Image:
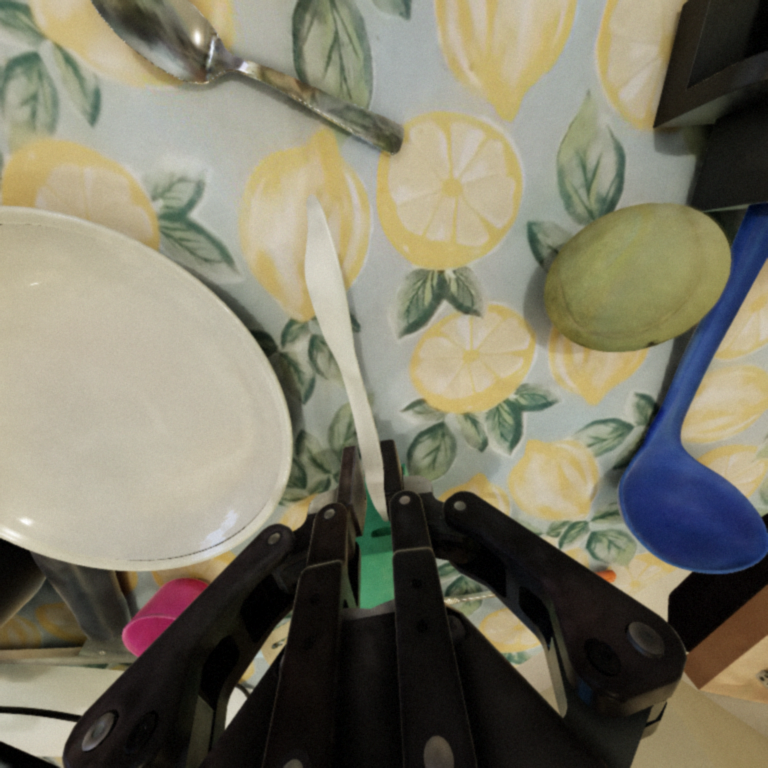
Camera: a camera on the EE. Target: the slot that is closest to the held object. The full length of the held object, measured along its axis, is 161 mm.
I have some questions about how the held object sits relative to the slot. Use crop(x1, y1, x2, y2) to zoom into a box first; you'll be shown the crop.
crop(320, 440, 440, 560)
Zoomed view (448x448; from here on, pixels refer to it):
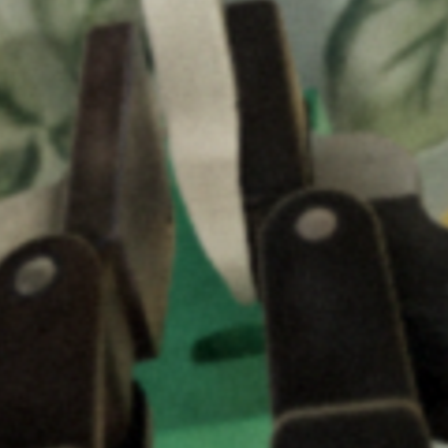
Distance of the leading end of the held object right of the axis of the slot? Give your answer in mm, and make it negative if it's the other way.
4.0
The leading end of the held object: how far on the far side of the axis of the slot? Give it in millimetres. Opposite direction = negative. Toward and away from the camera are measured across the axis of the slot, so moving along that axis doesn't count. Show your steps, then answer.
Leading end at (249, 297), slot at (238, 341)
Gap along the axis ≈ 1.7 mm
Pushed straight in, it lands at (252, 305)
Its miss has a component of 25.5 px away from the camera
Scale that way ≈ 5.21 px/mm
Offset = 25.5 / 5.21 = 4.9 mm
So: 4.9
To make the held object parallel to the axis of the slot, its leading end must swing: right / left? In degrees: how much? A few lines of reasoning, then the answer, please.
Leading end at (249, 297)
30 mm back along its center line: (209, 136)
If it were straight, that would be at (187, 144)
The difference has a component of 24.3 px right
At about 7.1 px/mm, that's 24.3 / 7.1 = 3.4 mm
Its back end leans asin(3.4 / 30) = 7° that way, so its leading end points left
So: Right, 7 deg
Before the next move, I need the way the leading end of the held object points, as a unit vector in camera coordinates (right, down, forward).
[0.19, 0.93, 0.32]
